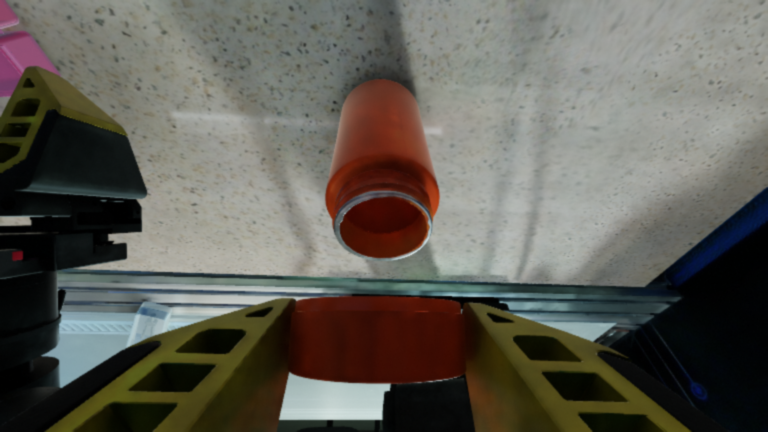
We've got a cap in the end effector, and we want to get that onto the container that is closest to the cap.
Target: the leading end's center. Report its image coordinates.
(378, 303)
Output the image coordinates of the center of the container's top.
(383, 231)
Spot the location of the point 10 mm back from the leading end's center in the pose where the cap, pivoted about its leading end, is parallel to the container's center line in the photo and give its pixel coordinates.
(378, 334)
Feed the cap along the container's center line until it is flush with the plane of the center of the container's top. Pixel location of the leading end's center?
(377, 221)
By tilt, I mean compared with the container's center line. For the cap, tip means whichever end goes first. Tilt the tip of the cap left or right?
Left
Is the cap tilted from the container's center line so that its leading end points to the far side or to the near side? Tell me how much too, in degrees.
26° to the near side
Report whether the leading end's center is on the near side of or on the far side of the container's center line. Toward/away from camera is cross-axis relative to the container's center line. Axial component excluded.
Near side
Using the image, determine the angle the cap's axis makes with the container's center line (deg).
26
